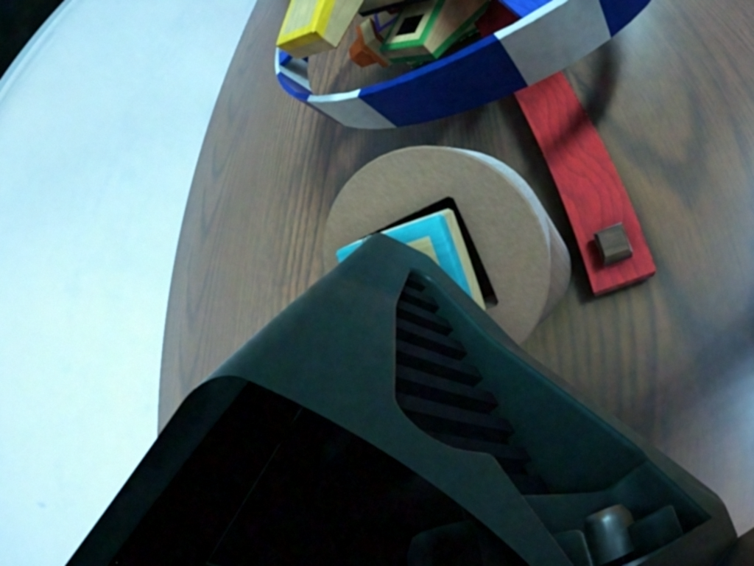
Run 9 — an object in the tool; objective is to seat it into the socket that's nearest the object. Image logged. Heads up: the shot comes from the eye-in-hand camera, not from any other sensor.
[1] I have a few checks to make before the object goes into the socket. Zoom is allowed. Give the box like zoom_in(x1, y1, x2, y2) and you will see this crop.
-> zoom_in(290, 140, 530, 380)
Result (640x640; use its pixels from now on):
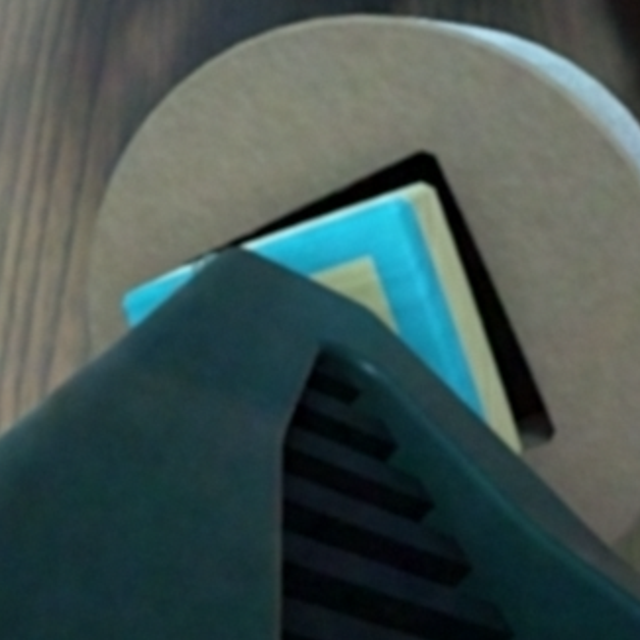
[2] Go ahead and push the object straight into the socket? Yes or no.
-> No. Roll the object 5 degrees counterclockwise, as seen from its back end. Then slide it straight in.
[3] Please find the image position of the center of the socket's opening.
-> (360, 349)
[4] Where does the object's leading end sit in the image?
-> (349, 356)
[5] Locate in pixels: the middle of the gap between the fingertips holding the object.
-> (195, 387)
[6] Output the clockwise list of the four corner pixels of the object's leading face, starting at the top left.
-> (181, 266), (432, 178), (525, 453), (277, 509)
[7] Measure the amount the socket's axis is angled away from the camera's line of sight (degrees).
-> 25 degrees
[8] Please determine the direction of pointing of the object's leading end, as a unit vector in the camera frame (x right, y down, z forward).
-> [0.40, -0.31, 0.86]
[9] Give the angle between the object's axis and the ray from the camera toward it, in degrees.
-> 24 degrees
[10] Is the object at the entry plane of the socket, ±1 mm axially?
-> no
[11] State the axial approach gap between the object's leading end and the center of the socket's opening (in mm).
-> 4 mm
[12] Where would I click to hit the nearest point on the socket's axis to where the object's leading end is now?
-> (350, 358)
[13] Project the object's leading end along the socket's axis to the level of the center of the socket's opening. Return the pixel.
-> (360, 348)
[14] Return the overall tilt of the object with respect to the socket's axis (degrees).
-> 2 degrees
